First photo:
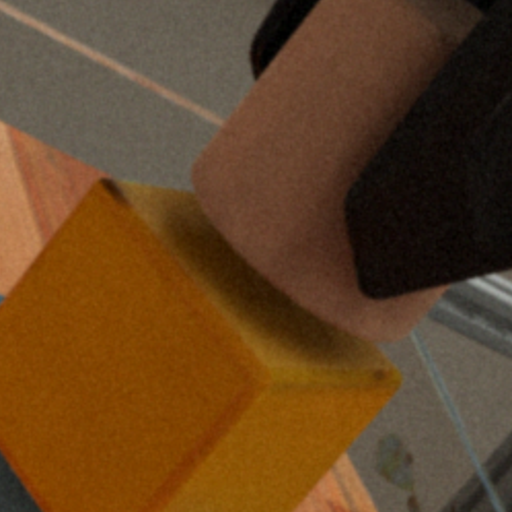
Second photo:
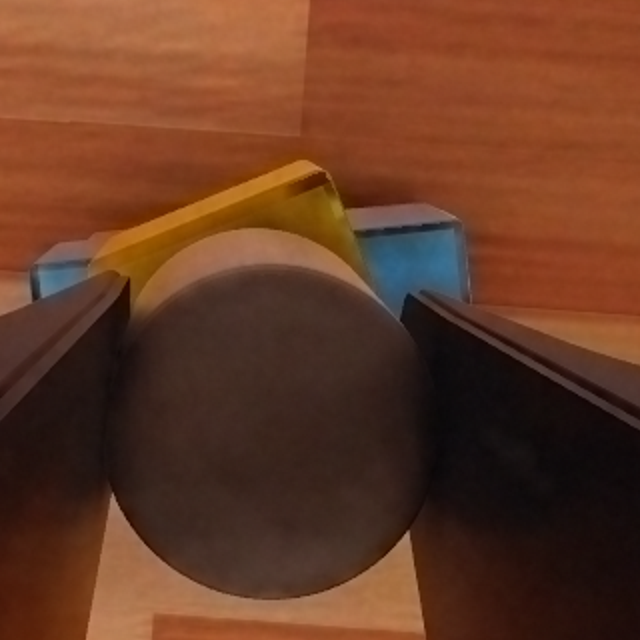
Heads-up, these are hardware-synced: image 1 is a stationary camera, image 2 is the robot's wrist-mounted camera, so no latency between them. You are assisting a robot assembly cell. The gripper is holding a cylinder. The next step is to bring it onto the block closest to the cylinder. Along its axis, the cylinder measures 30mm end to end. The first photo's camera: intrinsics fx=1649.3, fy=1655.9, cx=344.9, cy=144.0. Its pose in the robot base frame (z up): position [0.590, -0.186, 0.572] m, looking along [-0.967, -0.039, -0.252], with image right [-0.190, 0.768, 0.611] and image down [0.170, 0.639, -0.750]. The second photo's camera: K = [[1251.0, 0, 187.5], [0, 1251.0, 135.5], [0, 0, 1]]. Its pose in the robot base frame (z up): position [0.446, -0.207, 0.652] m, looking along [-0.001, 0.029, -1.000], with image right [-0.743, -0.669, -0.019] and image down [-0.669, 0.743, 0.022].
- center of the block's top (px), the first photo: [259, 277]
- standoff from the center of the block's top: 4.7 mm
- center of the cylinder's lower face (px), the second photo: [254, 360]
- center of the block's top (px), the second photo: [253, 336]
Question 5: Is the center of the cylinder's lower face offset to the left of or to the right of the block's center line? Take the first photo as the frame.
right
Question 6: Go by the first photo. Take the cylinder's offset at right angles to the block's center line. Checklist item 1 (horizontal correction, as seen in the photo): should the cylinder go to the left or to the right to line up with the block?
Left
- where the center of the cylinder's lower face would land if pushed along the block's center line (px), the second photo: [253, 352]
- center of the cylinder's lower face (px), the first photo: [298, 251]
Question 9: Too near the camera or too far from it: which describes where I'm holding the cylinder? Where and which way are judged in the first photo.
Too far from it.
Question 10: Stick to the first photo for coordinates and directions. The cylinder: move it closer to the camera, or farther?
Closer
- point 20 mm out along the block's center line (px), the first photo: [375, 135]
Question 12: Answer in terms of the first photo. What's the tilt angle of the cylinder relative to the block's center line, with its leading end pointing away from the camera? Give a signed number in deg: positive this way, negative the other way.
0
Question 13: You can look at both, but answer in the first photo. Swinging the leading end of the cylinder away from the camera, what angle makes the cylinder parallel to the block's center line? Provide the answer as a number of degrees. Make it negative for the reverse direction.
0
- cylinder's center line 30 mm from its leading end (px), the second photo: [269, 433]
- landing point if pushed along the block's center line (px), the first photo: [271, 283]
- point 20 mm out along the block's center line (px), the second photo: [260, 374]
